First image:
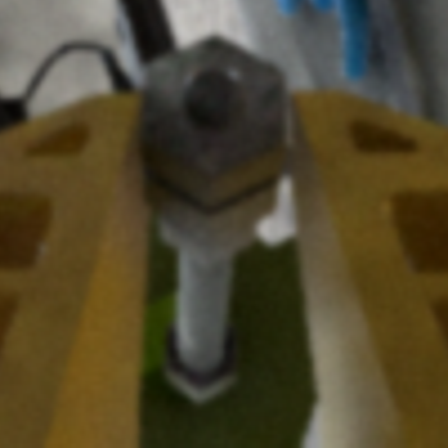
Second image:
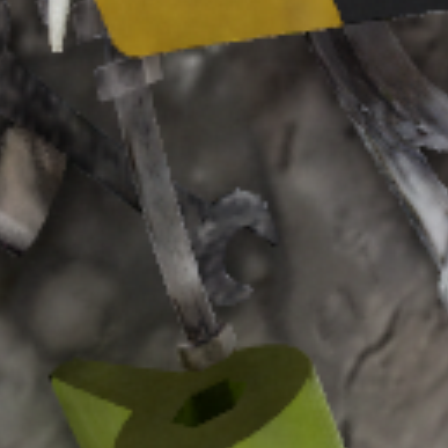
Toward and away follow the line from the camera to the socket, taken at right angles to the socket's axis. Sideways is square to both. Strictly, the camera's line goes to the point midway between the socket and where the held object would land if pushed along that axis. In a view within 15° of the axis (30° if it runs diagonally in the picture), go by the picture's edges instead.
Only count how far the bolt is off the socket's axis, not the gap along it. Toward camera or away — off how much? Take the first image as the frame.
3 mm toward the camera.

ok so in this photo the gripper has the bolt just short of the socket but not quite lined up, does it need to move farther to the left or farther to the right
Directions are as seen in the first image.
farther to the left

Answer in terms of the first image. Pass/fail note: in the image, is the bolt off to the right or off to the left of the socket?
Off to the right

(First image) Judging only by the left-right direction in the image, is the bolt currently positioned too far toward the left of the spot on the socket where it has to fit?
No
